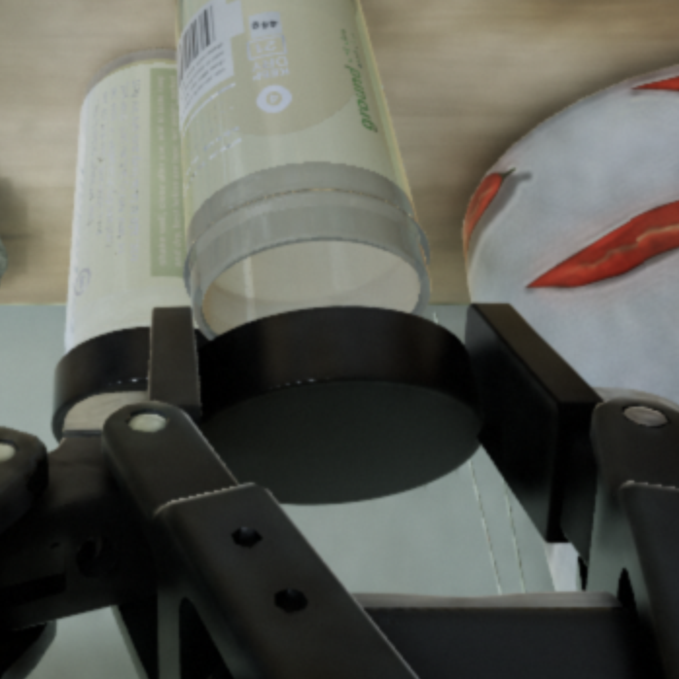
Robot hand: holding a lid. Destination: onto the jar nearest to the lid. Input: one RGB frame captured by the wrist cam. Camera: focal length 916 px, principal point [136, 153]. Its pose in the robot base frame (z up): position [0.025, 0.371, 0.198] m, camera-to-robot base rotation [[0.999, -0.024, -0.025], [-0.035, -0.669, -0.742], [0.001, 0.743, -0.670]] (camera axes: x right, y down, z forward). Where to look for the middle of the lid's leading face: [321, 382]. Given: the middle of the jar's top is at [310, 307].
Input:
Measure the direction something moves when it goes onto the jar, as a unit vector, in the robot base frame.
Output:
[0.00, 0.00, -1.00]
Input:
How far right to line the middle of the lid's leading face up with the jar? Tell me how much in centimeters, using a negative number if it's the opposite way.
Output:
0.0
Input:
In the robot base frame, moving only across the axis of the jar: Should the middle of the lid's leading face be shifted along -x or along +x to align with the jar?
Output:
+x
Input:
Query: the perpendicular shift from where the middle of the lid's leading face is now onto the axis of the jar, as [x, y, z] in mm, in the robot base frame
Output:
[0.8, -3.8, 0.0]
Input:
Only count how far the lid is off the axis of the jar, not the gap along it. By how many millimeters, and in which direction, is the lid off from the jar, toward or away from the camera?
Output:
4 mm toward the camera
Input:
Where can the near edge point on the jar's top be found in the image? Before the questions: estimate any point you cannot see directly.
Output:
[299, 236]
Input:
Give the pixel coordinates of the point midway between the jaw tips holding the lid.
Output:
[323, 348]
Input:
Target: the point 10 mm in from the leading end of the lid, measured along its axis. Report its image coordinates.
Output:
[329, 434]
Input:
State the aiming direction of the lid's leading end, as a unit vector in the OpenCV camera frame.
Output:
[-0.01, -0.75, 0.66]
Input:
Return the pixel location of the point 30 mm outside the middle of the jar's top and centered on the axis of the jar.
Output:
[332, 453]
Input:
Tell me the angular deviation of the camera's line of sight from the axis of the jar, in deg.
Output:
58°
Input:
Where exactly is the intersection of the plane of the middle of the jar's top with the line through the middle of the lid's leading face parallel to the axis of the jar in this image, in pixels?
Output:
[308, 296]
